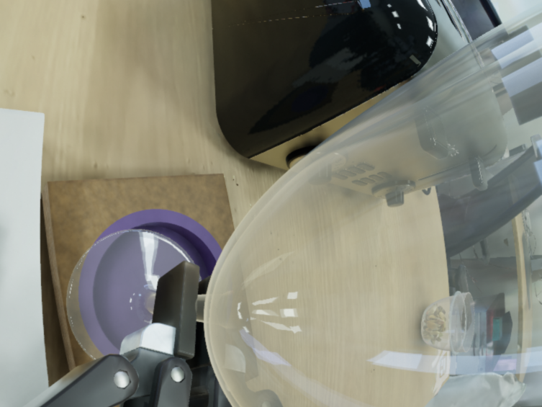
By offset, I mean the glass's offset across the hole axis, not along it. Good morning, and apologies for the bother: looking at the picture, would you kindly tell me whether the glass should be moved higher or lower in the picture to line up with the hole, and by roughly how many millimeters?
Higher, by 6.4 mm
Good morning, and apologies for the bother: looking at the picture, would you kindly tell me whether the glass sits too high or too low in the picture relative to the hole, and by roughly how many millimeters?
Too low, by 6.4 mm
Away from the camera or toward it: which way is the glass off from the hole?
toward
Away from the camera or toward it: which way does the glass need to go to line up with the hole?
away
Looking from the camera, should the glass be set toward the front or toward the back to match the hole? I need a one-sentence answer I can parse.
It should be set toward the back.
